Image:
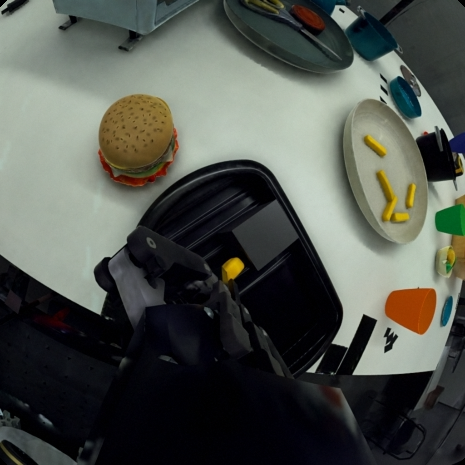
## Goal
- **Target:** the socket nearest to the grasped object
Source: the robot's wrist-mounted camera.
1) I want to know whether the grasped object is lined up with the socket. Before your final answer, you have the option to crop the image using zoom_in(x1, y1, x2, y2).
zoom_in(180, 220, 280, 320)
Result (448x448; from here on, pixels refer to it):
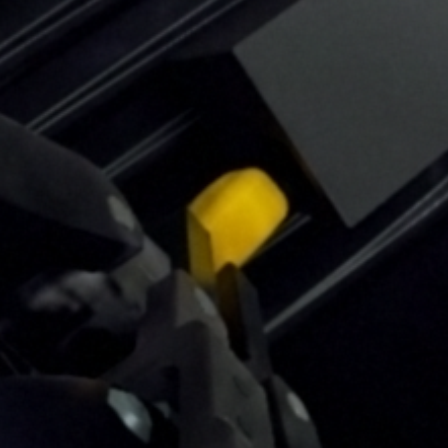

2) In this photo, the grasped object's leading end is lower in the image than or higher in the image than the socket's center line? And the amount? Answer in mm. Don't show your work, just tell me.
Higher, 0.2 mm

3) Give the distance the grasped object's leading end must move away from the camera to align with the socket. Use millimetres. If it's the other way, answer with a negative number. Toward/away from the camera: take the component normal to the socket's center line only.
-0.2

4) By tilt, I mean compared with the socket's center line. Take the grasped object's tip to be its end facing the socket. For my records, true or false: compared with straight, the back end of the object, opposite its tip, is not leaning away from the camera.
True

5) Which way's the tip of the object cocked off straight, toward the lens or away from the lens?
Away

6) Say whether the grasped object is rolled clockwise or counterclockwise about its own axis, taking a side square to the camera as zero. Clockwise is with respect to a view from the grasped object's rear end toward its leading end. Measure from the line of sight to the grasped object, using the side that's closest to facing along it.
Clockwise

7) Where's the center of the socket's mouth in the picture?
(289, 168)

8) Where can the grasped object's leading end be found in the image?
(266, 184)

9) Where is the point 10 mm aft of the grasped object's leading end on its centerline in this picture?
(231, 221)

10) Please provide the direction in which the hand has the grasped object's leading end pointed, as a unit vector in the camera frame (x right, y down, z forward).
[0.65, -0.61, 0.45]

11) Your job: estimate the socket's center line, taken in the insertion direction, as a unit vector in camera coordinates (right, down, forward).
[0.79, -0.56, 0.27]

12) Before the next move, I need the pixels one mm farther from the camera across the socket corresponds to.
1.3

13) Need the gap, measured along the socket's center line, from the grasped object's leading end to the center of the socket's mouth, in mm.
5.4 mm

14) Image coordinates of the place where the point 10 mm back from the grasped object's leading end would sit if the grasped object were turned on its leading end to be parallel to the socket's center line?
(223, 216)

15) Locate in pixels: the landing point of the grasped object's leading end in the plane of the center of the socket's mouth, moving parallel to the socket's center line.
(288, 167)
